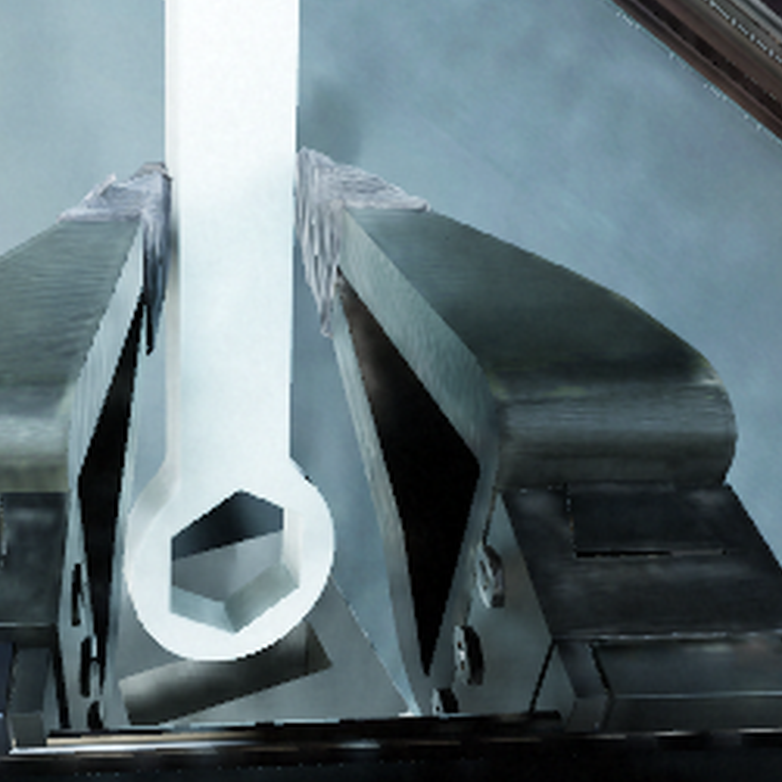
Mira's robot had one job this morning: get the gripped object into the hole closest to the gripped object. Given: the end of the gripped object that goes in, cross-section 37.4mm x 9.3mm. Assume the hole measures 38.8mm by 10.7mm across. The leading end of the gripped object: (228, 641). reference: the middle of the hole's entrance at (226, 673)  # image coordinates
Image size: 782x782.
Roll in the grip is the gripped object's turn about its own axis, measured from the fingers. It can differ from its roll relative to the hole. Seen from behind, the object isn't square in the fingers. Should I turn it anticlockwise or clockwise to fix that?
clockwise
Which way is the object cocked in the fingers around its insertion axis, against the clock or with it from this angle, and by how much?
Against the clock, 16°
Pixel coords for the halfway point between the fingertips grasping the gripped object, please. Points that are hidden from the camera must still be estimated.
(232, 173)
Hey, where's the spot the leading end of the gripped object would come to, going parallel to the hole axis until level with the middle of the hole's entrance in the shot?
(227, 674)
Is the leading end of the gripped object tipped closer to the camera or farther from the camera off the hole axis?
closer
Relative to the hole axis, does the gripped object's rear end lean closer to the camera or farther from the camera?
farther
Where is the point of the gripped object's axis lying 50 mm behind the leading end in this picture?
(229, 383)
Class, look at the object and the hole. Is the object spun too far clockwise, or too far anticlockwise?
clockwise
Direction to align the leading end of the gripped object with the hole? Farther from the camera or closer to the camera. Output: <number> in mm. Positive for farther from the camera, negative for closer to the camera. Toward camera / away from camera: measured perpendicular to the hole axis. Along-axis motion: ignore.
0.2
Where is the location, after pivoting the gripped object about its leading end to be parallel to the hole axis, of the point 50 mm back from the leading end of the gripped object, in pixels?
(231, 414)
